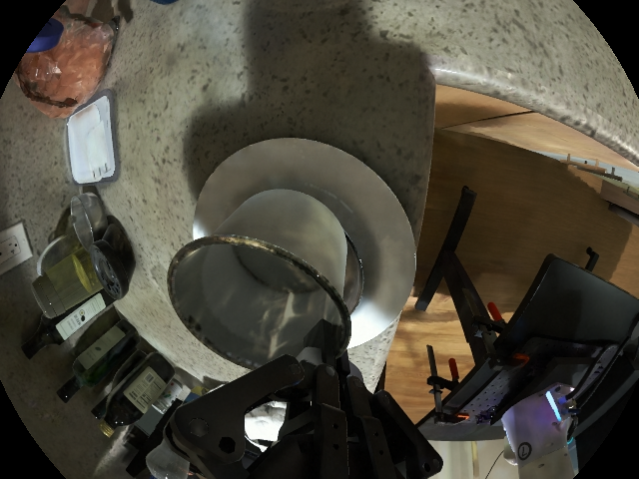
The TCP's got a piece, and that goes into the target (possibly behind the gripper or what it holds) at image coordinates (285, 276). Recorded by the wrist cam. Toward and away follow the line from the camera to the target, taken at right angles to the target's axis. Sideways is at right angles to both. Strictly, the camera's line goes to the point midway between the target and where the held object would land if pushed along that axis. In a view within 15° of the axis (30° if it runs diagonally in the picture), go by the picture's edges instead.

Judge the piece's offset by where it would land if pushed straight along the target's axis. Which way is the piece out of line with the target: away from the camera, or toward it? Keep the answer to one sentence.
It is out of line toward the camera.

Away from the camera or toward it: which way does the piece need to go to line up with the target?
away

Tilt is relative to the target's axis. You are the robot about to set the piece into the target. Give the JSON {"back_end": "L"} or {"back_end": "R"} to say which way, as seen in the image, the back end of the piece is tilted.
{"back_end": "R"}

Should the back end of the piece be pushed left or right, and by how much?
Left, 9.1°
